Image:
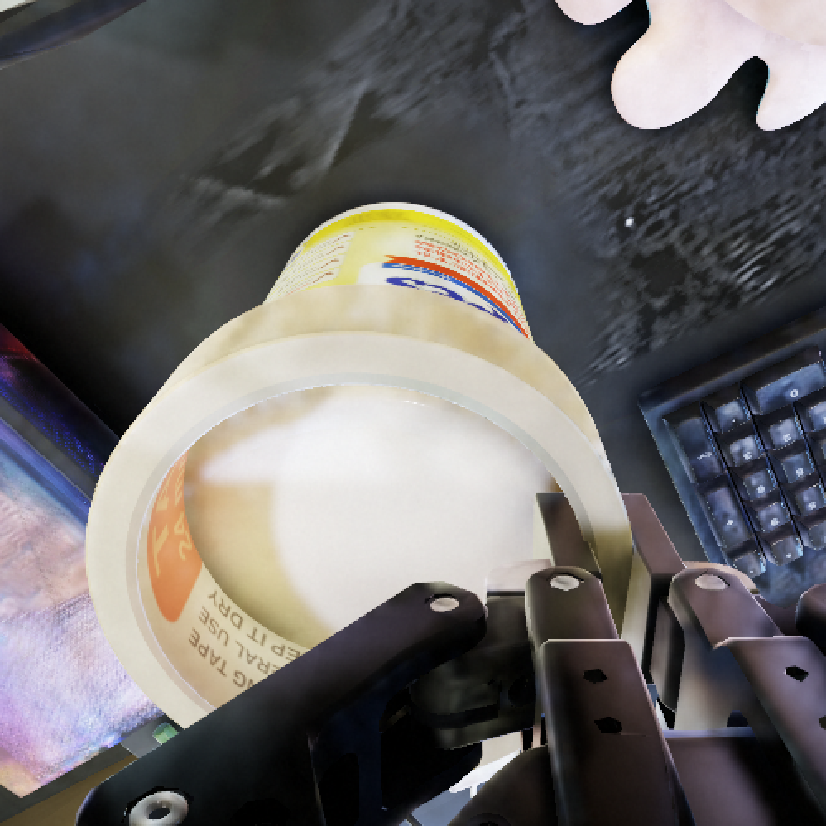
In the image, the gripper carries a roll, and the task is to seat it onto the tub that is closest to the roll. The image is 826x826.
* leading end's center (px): [381, 513]
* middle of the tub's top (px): [368, 611]
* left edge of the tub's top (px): [117, 590]
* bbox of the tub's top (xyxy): [120, 394, 599, 777]
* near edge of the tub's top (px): [392, 394]
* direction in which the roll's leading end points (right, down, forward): [-0.08, -0.48, 0.88]
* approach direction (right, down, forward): [-0.09, -0.48, 0.87]
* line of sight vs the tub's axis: 38°
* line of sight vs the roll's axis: 31°
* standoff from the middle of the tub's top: 1.8 mm
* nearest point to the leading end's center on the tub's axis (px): [367, 616]
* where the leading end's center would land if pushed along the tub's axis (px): [381, 508]
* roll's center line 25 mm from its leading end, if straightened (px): [373, 584]
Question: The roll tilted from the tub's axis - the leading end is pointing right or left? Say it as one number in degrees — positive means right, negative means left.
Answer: 1
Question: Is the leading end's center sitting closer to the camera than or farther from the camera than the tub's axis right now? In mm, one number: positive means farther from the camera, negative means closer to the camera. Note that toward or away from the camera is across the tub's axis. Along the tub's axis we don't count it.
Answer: -27.2
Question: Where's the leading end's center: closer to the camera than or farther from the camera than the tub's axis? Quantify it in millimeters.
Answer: closer, 27.2 mm
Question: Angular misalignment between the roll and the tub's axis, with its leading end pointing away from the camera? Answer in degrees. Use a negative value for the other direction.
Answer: 0
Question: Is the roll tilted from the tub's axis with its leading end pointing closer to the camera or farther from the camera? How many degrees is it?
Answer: 0°
